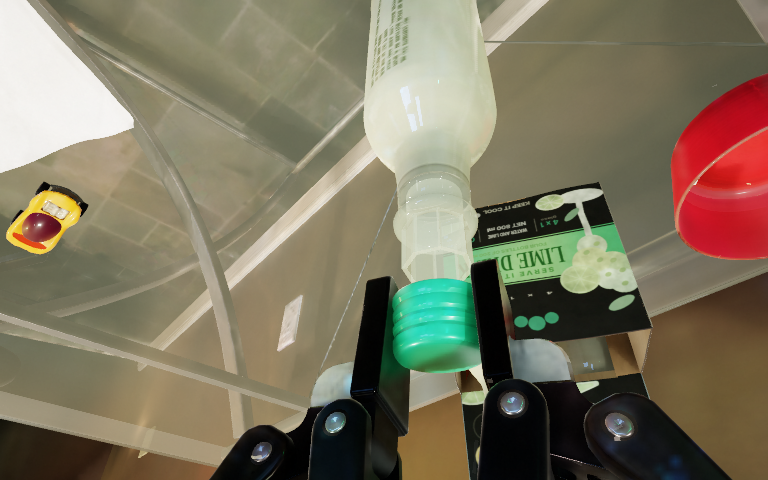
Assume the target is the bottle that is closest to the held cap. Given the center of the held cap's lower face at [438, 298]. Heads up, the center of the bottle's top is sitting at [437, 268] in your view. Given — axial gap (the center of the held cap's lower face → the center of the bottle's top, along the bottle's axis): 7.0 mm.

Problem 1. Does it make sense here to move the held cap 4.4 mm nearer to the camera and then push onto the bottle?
No. Swing the held cap's tail end 7° nearer to the camera, pivoting on its leading end. Then make that move, and slide it straight on.

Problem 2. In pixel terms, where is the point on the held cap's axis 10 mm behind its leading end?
[440, 332]

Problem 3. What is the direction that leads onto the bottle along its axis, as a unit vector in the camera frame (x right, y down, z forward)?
[0.02, -0.77, 0.64]

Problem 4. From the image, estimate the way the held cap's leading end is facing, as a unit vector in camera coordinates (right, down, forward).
[0.00, -0.84, 0.54]

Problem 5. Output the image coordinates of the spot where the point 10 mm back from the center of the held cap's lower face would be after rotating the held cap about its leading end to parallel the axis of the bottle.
[439, 330]

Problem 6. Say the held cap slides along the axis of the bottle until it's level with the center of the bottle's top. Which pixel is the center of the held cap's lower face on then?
[436, 277]
